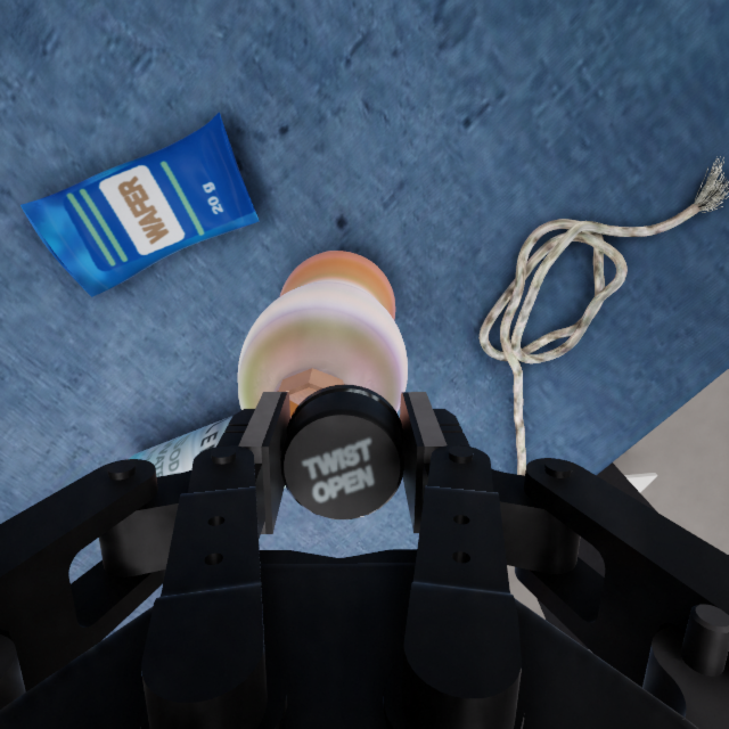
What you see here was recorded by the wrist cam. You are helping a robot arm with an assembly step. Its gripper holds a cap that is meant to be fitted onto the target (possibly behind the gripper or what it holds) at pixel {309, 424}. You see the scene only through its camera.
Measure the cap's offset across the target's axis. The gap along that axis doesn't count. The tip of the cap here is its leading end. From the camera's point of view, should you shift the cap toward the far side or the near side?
The far side
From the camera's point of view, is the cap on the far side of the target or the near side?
The near side
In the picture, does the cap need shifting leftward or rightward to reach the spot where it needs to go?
It needs shifting leftward.
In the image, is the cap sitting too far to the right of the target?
Yes
